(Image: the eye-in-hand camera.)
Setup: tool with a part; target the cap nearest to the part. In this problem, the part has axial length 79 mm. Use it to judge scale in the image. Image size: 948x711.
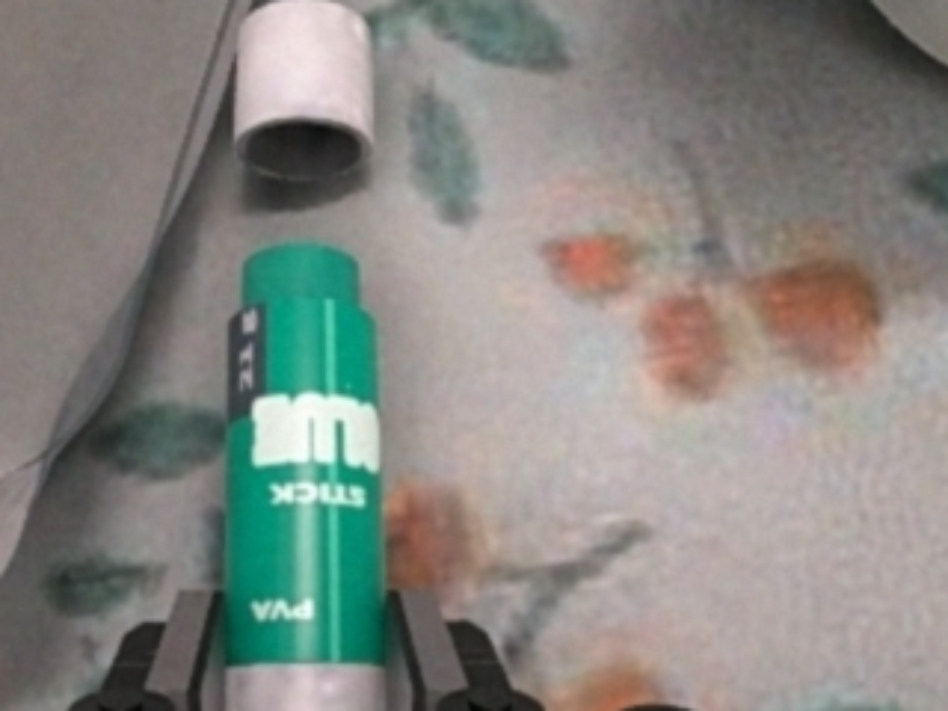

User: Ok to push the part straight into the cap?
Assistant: No. Tilt the part's back end 4° further from the camera, pivoting on its leading end. Shift the part 2 mm further from the camera. Then push it straight in.
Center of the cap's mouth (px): x=303, y=150
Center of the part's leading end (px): x=301, y=269
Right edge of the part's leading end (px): x=360, y=268
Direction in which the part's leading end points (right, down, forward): [-0.01, -0.96, 0.27]
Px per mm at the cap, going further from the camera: 2.6
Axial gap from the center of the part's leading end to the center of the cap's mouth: 23 mm
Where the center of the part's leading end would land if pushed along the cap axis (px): x=302, y=144
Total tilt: 5°
